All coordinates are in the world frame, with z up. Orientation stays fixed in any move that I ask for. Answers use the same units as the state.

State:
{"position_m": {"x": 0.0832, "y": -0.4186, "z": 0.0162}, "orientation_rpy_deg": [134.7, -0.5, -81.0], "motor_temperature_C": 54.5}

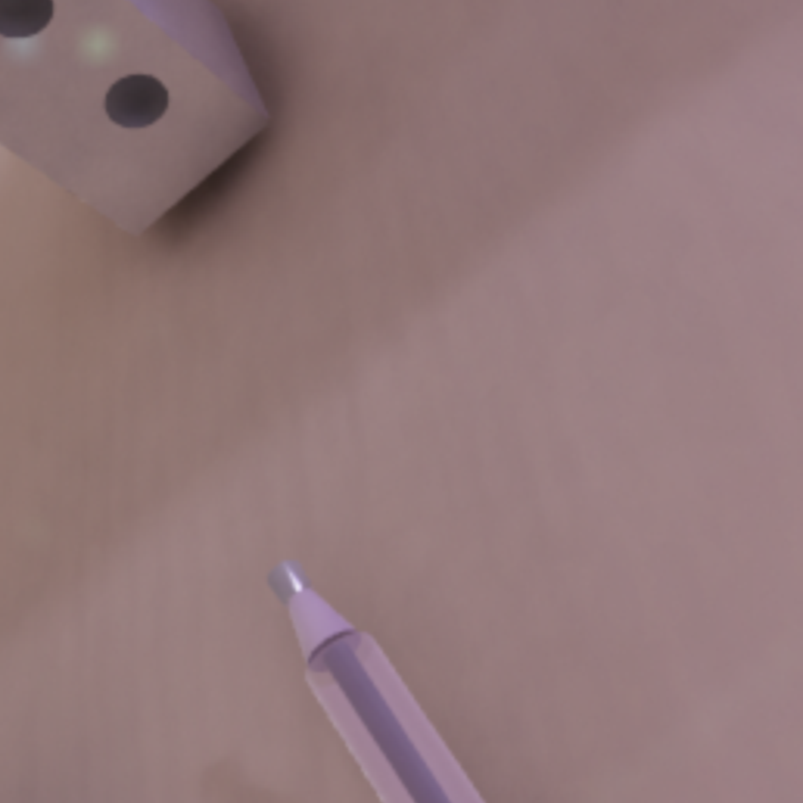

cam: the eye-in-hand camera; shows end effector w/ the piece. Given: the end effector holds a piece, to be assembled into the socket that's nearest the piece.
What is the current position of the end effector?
{"x": 0.0832, "y": -0.4186, "z": 0.0162}
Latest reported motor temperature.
54.5 C
